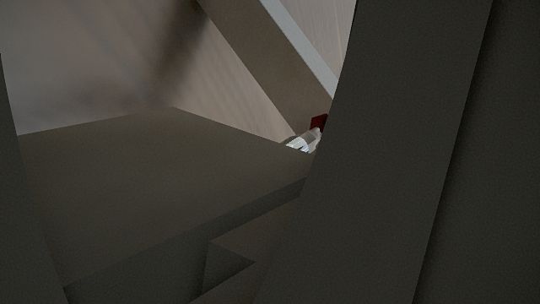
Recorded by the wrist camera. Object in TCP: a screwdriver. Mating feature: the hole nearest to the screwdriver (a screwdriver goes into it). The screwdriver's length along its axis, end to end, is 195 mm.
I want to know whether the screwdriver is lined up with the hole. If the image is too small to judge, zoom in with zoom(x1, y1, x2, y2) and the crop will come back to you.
zoom(270, 80, 370, 180)
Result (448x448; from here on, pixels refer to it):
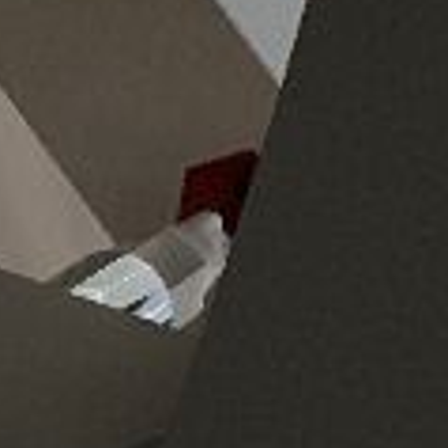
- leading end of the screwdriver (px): [216, 236]
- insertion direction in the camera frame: [0.35, -0.25, 0.91]
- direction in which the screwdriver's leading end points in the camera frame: [0.36, -0.24, 0.90]
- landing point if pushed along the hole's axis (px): [255, 205]

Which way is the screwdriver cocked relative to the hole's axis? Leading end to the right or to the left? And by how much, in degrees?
1 degree right

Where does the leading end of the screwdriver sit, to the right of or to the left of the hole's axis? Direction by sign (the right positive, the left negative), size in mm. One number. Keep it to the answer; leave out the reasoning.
+1.4

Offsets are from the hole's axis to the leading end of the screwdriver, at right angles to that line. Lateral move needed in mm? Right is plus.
-1.4 mm

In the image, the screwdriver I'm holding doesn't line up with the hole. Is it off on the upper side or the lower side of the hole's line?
upper
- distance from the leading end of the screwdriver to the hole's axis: 1.7 mm
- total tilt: 1 degree
